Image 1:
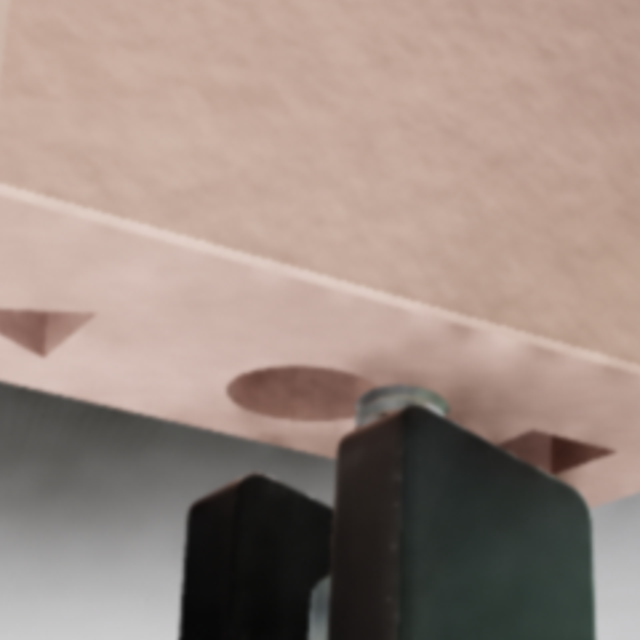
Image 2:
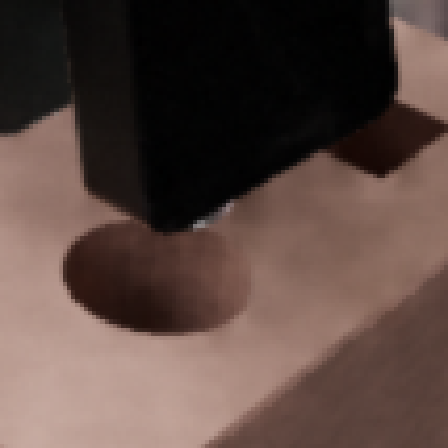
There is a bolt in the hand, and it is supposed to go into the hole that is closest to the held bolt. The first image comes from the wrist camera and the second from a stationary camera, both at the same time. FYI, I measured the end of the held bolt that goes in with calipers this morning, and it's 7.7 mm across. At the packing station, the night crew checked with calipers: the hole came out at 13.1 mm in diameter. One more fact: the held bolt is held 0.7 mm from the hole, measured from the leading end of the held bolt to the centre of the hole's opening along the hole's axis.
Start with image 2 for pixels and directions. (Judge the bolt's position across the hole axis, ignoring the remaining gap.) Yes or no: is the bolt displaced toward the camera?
No
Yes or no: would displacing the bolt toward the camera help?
Yes
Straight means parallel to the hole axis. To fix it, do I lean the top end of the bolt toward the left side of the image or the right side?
Right side
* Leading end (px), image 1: [402, 408]
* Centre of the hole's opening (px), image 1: [304, 395]
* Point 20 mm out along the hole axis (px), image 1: [291, 629]
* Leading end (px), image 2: [178, 199]
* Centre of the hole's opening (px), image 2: [158, 275]
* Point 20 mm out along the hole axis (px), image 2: [185, 28]
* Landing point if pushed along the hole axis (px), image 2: [177, 207]
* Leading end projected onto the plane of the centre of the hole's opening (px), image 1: [402, 400]
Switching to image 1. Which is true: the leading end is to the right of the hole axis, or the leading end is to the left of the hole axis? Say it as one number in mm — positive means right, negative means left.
8
